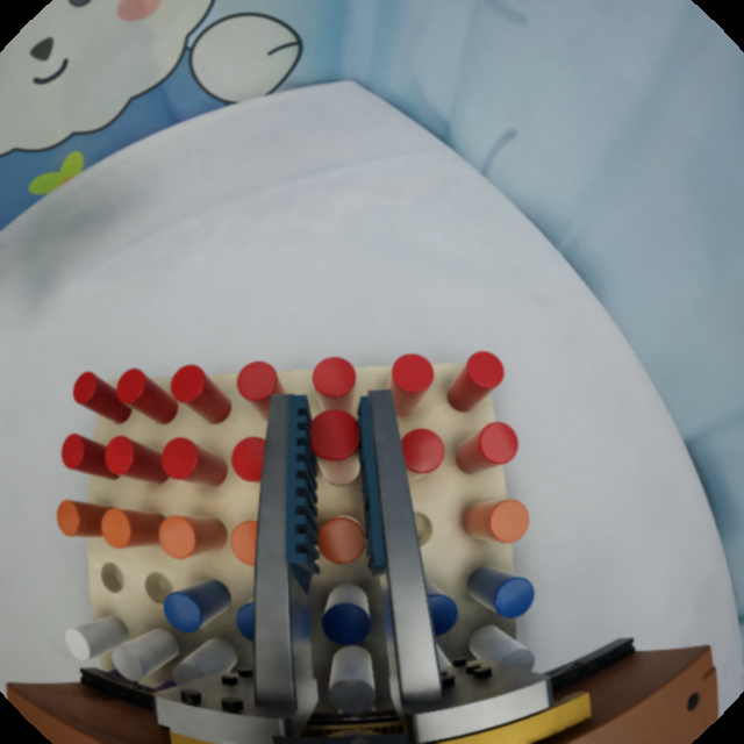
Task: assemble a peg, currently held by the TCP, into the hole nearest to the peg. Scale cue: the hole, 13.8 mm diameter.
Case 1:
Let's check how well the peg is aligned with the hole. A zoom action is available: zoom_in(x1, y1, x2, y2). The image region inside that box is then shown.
zoom_in(270, 380, 390, 500)
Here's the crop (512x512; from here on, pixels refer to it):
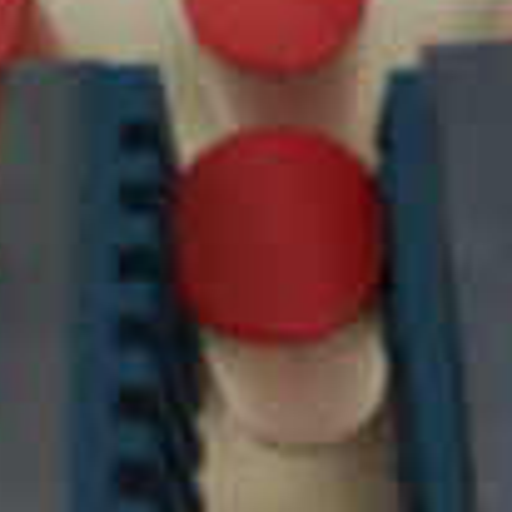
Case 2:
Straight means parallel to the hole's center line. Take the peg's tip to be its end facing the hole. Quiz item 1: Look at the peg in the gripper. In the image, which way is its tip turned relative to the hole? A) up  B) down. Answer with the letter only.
B
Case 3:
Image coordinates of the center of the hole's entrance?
x=302, y=375
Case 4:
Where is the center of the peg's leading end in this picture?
x=303, y=369
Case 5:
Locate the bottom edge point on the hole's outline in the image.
x=301, y=452
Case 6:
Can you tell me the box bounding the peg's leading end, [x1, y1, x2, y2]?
[221, 291, 385, 450]
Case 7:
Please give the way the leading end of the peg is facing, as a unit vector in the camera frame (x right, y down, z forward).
[-0.05, 0.47, 0.88]
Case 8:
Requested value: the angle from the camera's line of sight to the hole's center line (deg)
8
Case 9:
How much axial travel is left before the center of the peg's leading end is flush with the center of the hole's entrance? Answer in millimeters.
Unclear from nearly end-on: about 0 to 12 mm. A side view would settle it.
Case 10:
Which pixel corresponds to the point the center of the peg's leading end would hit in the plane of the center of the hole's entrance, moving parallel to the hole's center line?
x=304, y=375
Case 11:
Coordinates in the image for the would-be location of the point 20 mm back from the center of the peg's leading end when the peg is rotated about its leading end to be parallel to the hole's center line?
x=292, y=335
